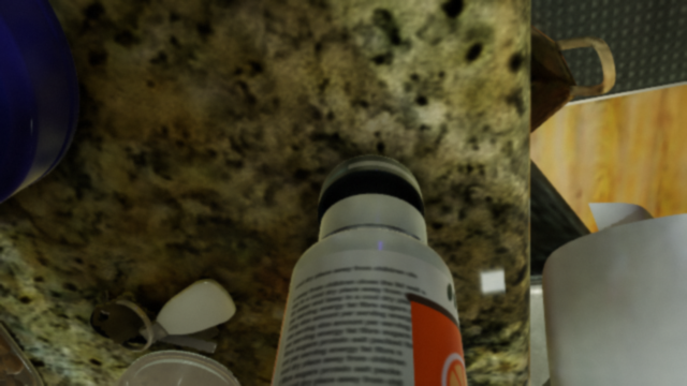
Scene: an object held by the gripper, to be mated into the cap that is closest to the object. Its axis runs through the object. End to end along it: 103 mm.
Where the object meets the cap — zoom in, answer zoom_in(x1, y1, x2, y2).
zoom_in(240, 46, 580, 386)
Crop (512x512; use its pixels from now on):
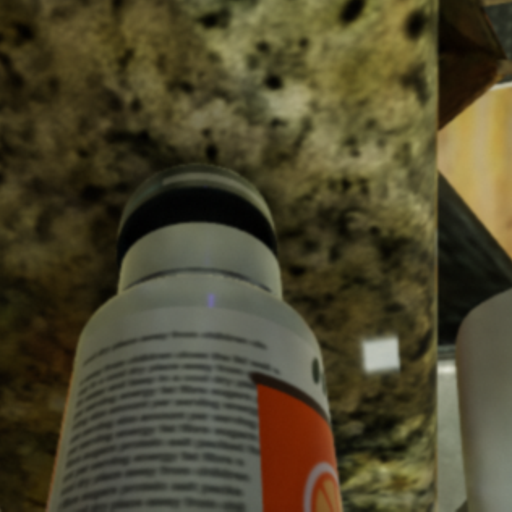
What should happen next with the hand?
Swing the object's tail end 3 deg right and 16 deg towards the camera, pivoting on its leading end. Move the object 0.7 mm left. Then slide it straight in.
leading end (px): (199, 277)
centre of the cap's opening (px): (196, 259)
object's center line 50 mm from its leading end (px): (193, 494)
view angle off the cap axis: 33 deg
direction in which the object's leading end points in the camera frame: [0.07, -0.71, 0.70]
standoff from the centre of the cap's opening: 8.2 mm
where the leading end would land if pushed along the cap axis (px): (199, 258)
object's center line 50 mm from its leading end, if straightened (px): (205, 451)
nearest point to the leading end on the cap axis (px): (196, 278)
